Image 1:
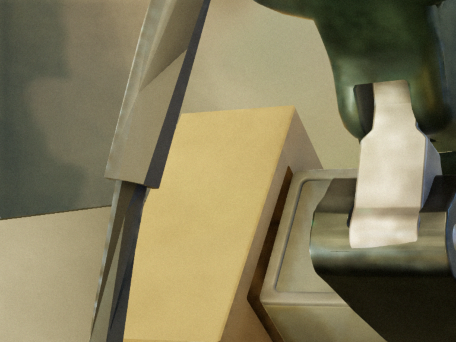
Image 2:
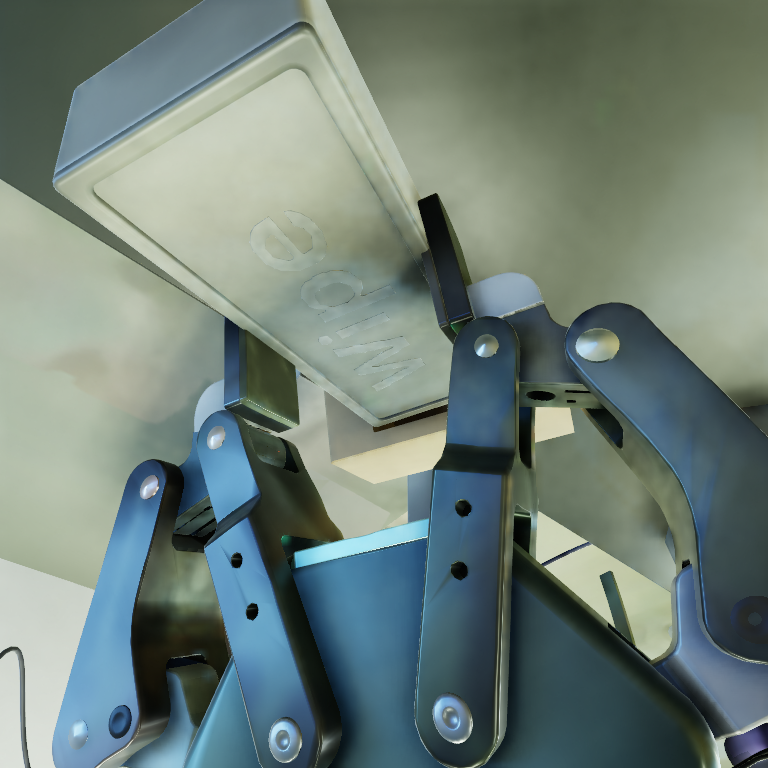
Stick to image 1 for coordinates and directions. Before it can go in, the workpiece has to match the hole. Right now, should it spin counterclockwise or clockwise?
clockwise

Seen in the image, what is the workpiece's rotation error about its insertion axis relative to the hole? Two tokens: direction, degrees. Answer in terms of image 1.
anticlockwise 1.5

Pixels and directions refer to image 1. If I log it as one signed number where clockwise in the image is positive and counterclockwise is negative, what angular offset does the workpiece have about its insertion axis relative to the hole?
-1.5°

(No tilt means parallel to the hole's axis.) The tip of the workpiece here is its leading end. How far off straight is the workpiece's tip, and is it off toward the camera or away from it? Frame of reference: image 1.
1.7°, toward the camera
